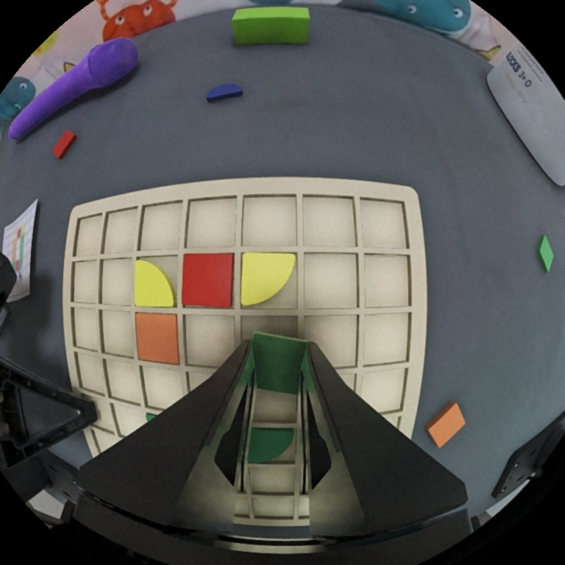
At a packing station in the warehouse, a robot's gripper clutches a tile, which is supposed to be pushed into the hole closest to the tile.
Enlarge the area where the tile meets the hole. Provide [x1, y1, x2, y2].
[220, 270, 380, 430]
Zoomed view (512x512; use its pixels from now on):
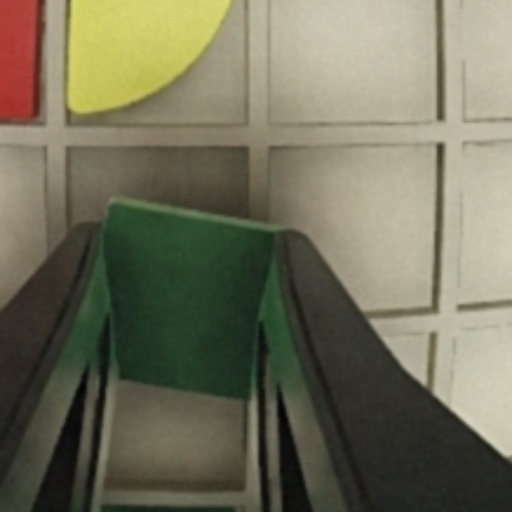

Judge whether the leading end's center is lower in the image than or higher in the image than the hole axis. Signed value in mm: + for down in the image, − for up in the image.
+7

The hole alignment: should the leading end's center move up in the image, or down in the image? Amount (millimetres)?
Up, 7 mm

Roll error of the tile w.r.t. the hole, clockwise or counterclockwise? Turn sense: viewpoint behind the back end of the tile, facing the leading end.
Clockwise

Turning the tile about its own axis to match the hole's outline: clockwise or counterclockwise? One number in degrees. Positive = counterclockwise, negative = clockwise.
+11

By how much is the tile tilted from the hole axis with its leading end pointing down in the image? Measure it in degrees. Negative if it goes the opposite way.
-2

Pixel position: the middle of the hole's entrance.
(157, 237)

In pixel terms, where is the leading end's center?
(185, 296)

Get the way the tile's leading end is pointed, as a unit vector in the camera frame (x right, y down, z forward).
[0.00, 0.02, 1.00]

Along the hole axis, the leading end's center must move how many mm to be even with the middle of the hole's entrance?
Unclear when looking along the axis: roughly 0 to 10 mm. A side view would settle it.

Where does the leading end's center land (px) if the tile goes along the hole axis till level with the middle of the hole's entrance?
(186, 286)

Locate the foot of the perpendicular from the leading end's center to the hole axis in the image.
(154, 245)
